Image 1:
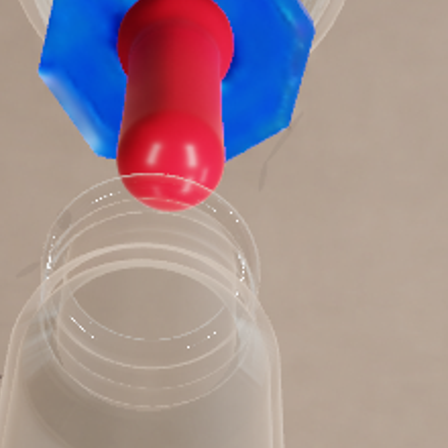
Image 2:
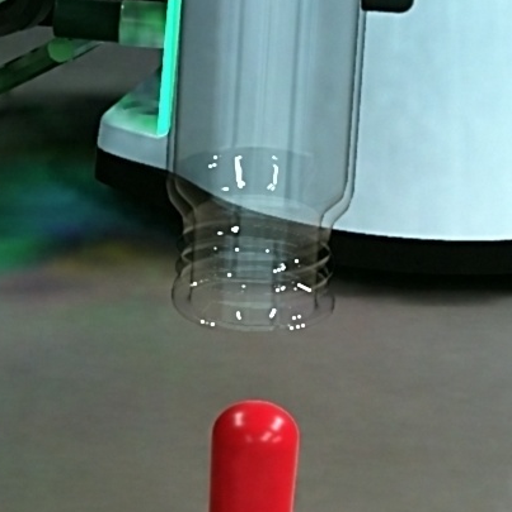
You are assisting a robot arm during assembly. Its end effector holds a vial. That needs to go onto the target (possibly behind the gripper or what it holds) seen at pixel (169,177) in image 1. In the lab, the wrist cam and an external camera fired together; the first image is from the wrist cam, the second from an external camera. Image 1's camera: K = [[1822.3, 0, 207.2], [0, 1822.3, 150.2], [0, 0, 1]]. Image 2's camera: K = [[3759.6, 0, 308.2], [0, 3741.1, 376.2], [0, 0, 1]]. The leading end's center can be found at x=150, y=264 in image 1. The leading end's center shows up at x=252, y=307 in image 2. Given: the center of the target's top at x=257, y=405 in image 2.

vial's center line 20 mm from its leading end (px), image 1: x=143, y=372
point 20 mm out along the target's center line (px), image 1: x=166, y=260
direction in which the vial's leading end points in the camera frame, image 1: [0.01, -0.47, 0.88]
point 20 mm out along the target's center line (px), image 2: x=265, y=275
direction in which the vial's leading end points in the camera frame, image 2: [-0.06, 0.92, 0.39]
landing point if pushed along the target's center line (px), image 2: x=245, y=411
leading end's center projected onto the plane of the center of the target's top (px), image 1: x=154, y=199
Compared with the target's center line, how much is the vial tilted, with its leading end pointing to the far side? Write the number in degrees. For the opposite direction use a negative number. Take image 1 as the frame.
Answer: -3.4
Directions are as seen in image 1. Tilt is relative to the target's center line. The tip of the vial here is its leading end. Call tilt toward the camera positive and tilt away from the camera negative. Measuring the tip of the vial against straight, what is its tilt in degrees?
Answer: +3.4°
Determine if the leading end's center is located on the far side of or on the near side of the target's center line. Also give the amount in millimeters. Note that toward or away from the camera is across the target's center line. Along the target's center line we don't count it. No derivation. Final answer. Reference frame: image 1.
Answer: far side, 3 mm
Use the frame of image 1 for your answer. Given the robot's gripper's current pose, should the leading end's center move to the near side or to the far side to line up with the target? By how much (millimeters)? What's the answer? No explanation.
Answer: near side, 3 mm
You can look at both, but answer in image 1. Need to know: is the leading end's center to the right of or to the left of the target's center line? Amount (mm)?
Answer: left, 2 mm
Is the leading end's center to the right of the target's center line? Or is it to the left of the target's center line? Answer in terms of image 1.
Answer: left
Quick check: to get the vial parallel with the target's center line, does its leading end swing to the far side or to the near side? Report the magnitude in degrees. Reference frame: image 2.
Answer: near side, 3.4 deg
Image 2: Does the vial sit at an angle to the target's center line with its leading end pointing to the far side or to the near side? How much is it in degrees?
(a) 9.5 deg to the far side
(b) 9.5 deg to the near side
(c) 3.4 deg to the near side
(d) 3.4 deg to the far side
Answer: d
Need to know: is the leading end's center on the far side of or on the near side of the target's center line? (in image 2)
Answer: near side
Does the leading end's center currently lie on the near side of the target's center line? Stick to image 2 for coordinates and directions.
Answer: yes
